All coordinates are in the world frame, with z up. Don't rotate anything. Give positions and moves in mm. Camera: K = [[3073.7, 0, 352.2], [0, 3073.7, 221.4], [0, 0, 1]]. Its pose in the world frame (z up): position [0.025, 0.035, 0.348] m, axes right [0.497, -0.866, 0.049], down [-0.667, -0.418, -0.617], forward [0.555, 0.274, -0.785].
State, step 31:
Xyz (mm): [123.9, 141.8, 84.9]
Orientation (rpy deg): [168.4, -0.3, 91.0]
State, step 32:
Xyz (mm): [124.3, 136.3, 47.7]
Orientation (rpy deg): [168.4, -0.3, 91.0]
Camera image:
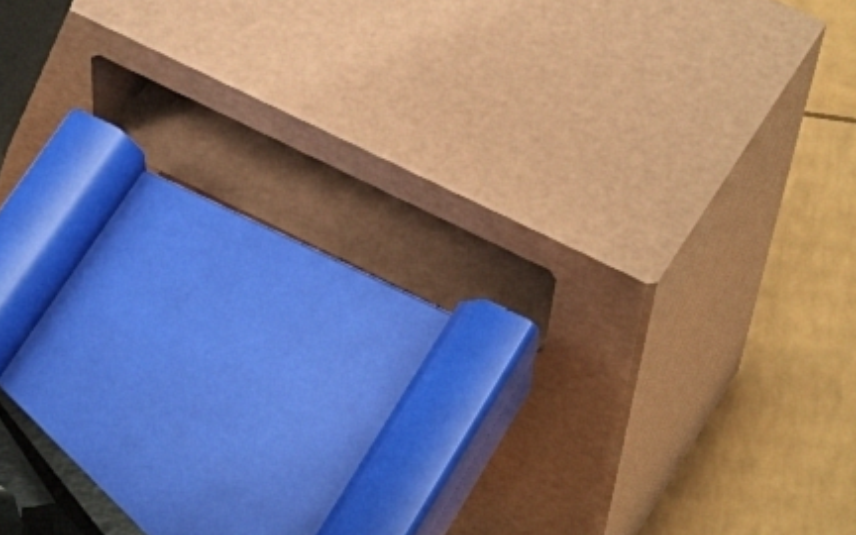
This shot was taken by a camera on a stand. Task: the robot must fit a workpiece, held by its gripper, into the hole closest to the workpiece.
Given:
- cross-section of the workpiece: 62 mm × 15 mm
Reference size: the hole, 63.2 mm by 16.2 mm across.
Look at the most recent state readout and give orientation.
[168.4, -0.3, 91.0]
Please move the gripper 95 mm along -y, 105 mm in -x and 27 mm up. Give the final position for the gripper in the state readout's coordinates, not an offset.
[19.3, 41.3, 74.7]
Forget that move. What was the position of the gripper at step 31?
[123.9, 141.8, 84.9]
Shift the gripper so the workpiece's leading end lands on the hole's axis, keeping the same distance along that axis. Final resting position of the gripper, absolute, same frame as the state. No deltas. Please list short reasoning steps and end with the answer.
Now at [124.3, 136.3, 47.7]
Move by [0.0, 2.4, -1.6]
x: 124.3 + 0.0 = 124.3
y: 136.3 + 2.4 = 138.7
z: 47.7 - 1.6 = 46.1
=> [124.3, 138.7, 46.1]
